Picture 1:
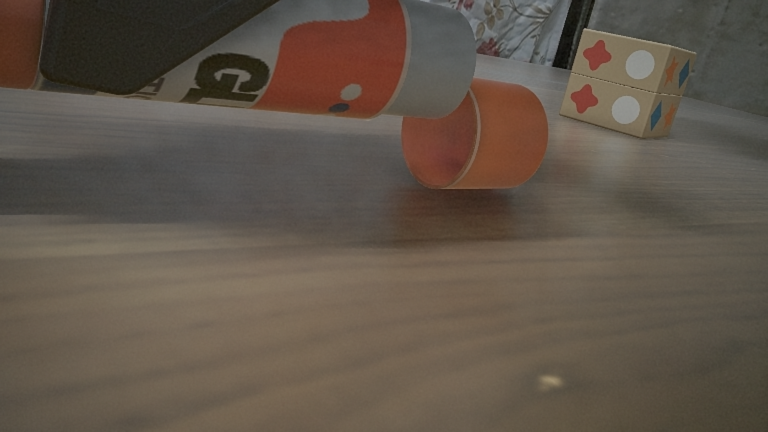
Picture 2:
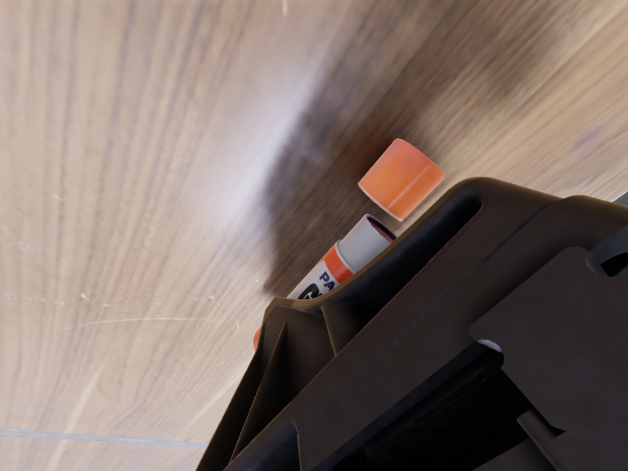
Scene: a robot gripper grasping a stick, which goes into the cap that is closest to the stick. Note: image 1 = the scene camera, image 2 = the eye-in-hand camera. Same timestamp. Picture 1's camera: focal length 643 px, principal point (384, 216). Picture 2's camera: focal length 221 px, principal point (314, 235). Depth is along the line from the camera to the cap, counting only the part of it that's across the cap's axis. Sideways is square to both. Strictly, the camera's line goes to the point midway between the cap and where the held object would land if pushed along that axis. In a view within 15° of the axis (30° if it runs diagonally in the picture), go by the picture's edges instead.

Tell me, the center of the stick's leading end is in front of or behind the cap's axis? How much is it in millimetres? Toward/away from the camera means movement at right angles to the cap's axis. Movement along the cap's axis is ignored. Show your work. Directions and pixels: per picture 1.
Picture 1: leading end at (438, 64), cap at (436, 131)
Picture 2: leading end at (386, 232), cap at (379, 201)
Let g be the gap along the axis, d the offset away from picture 1's camera, and s the offset downward in picture 1
s ≈ -15.0 mm
In picture 1 it looks 0.8 mm out along the axis: 0.76 g + 0.65 d + 0.04 s = 0.8
In picture 2 it looks 11.1 mm across the axis (right is positive): -0.91 d - 0.41 s = 11.1
Solving: g = 6.5 mm, d = -5.4 mm
=> In front, 5.4 mm
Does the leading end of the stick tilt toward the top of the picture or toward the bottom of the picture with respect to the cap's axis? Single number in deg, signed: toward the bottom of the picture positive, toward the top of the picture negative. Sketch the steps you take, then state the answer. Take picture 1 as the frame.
Leading end at (438, 64)
30 mm back along its center line: (320, 44)
If it were straight, that would be at (320, 45)
The difference has a component of 1.1 px toward the top of the picture
At about 5.37 px/mm, that's 1.1 / 5.37 = 0.2 mm
Its back end leans asin(0.2 / 30) = 0° that way
=> 0
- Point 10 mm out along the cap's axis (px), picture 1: (402, 129)
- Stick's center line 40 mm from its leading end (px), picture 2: (330, 288)
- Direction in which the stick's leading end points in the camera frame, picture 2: [0.59, -0.71, -0.40]
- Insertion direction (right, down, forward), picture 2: [0.59, -0.70, -0.40]
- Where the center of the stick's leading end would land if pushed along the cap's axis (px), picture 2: (397, 221)
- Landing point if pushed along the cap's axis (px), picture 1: (459, 67)
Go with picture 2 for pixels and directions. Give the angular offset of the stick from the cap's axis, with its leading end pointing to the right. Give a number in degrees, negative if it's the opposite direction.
0
